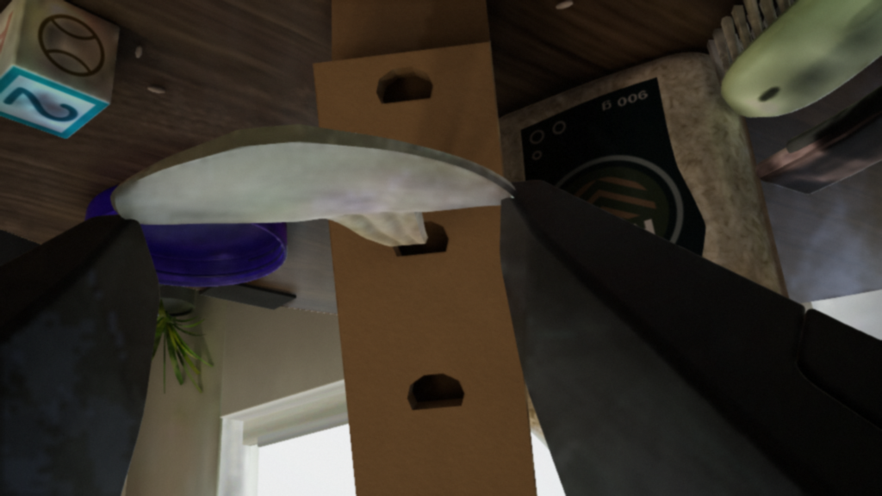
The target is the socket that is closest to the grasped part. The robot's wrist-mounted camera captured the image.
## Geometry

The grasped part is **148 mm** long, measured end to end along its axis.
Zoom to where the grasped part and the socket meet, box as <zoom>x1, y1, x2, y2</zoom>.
<zoom>340, 170, 450, 280</zoom>
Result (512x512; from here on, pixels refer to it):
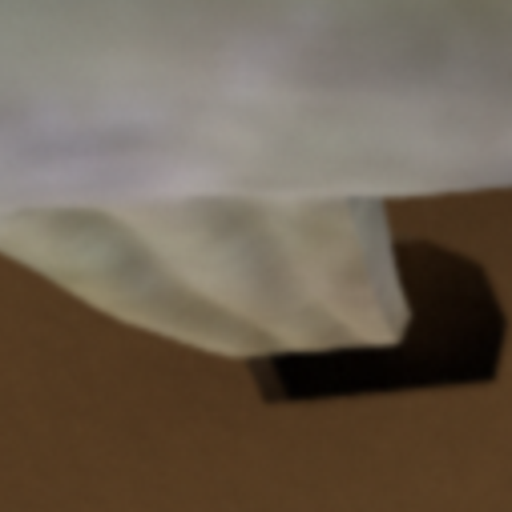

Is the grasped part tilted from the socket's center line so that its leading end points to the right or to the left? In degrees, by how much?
3° left

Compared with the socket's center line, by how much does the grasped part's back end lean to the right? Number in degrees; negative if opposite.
+3

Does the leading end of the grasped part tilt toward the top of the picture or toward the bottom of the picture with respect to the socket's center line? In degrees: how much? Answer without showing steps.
2° down

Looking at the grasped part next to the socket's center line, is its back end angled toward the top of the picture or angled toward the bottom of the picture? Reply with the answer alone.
Up
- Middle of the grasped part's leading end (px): (316, 319)
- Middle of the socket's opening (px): (371, 314)
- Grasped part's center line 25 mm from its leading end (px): (280, 294)

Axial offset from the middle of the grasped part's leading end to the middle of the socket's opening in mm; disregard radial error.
Can't tell exactly when looking along the axis: roughly 3 to 26 mm. A look from the side would settle it.
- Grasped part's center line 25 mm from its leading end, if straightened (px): (252, 310)
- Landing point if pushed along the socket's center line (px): (342, 323)
